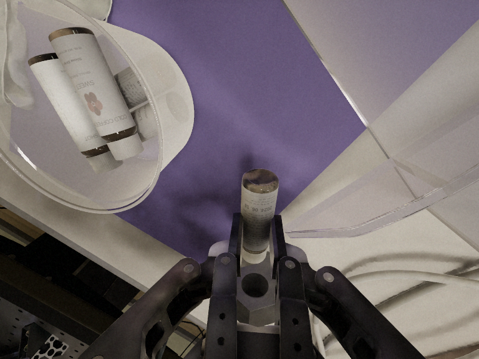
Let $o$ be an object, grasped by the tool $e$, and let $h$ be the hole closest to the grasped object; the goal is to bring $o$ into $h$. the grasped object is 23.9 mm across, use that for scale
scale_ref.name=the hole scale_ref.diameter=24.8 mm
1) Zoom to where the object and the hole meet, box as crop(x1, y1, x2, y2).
crop(140, 130, 340, 330)
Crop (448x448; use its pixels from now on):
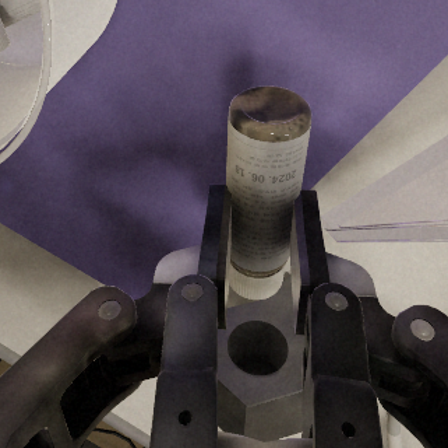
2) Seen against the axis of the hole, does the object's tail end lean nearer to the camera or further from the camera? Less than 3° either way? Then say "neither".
Nearer
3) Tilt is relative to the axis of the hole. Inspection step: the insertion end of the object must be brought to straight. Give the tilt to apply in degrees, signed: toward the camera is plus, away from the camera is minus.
7°
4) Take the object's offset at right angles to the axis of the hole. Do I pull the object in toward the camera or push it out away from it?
Pull it in toward the camera, 2 mm.
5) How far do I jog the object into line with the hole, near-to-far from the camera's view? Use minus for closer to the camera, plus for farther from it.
-2 mm
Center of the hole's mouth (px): x=257, y=346
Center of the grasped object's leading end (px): x=254, y=276
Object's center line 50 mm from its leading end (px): x=263, y=177
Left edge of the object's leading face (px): x=227, y=272
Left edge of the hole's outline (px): x=227, y=342
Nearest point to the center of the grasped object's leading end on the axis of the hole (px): x=263, y=281
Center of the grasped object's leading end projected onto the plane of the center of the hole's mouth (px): x=249, y=340
